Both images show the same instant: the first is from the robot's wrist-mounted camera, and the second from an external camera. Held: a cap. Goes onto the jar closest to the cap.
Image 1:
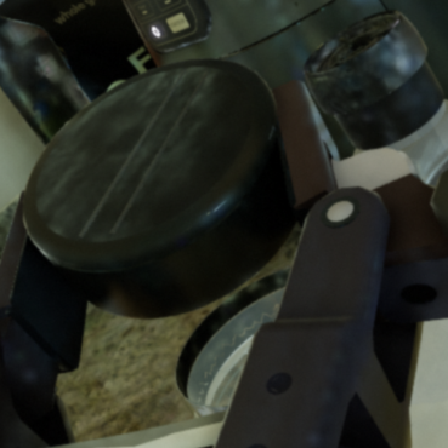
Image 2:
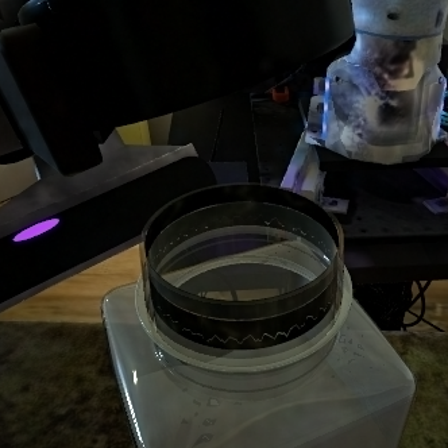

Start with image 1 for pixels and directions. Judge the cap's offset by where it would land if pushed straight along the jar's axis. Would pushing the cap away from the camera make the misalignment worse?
No
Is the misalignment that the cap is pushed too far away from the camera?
No
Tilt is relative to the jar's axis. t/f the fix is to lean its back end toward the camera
false
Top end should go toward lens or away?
away
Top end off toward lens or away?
toward
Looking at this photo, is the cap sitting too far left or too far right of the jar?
It's sitting too far right.
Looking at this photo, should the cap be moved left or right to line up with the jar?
It should be moved left.
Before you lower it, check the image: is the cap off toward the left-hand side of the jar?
No
